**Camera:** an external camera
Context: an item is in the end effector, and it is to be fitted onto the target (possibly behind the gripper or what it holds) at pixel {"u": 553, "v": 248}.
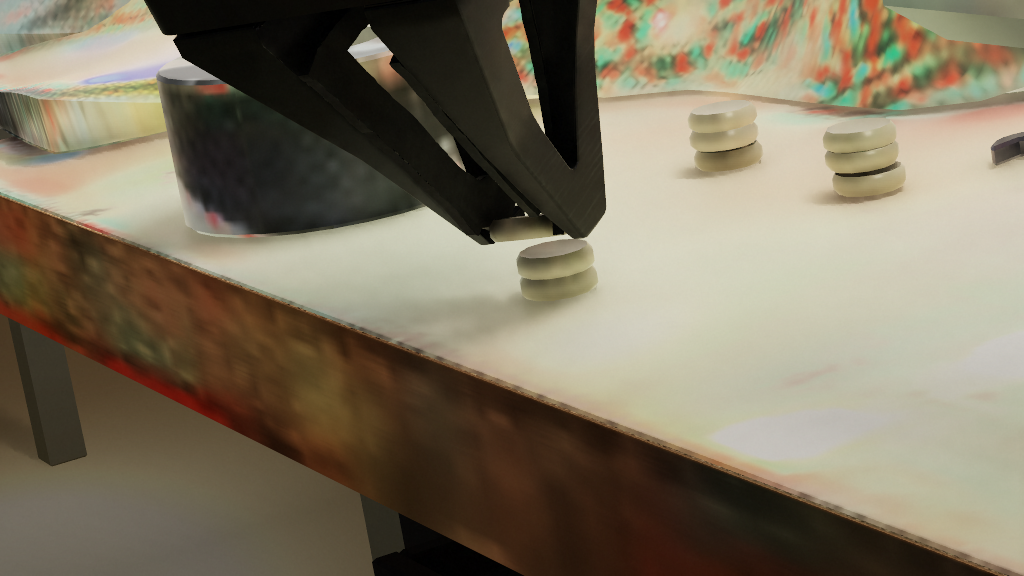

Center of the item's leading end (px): [531, 238]
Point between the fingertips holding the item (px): [541, 223]
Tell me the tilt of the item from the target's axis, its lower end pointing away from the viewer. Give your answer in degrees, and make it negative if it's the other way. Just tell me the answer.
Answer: -11
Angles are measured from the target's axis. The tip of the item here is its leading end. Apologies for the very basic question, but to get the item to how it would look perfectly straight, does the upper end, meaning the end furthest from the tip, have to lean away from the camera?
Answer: No
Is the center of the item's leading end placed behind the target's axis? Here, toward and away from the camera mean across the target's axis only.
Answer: No
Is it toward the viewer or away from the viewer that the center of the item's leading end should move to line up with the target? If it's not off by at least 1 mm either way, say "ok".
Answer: Away
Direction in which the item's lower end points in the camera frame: [0.11, 0.99, 0.04]
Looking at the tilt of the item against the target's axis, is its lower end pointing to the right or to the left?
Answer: Left
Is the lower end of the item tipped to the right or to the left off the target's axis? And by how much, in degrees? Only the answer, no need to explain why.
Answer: 3° left
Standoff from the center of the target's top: 4.4 mm
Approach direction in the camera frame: [0.17, 0.96, 0.24]
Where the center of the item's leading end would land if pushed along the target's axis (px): [534, 258]
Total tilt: 12°
